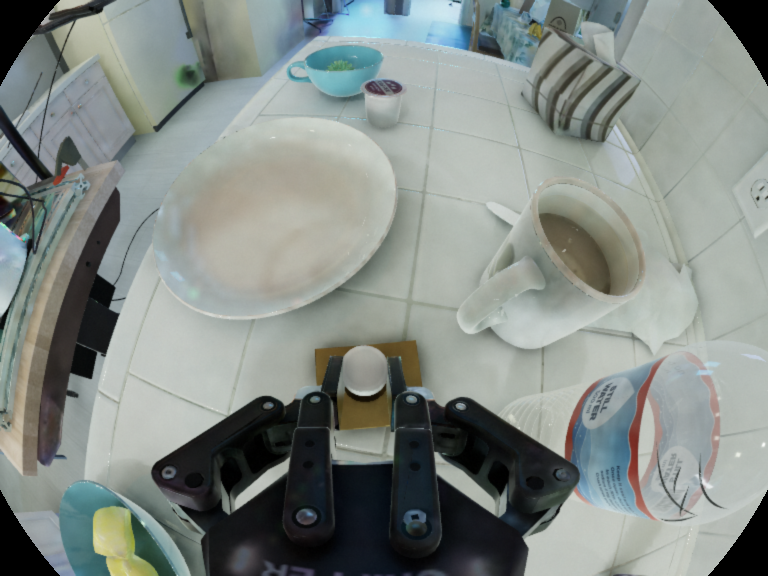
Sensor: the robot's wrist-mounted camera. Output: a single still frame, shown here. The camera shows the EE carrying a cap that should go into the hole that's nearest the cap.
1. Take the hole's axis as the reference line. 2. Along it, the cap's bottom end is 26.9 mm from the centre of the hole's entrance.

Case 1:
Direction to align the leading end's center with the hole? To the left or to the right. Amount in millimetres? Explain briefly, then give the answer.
Leading end at (364, 373), hole at (364, 378)
Gap along the axis ≈ 26.9 mm
Pushed straight in, it lands at (365, 379)
Its miss has a component of 0.7 px to the right
Scale that way ≈ 1.57 px/mm
Offset = 0.7 / 1.57 = 0.4 mm
Final answer: Left, 0.4 mm
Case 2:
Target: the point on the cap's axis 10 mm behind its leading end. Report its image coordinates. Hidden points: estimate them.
(364, 369)
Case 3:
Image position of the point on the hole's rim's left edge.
(340, 377)
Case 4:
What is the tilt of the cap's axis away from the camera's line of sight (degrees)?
12°
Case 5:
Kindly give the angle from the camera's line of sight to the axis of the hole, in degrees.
7°
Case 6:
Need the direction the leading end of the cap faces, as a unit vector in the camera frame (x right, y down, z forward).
[-0.06, 0.47, 0.88]
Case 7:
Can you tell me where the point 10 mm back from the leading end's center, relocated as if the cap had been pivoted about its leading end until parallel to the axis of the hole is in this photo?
(364, 370)
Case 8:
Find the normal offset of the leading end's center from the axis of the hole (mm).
0.7 mm
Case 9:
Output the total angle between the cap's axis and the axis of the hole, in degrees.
4°
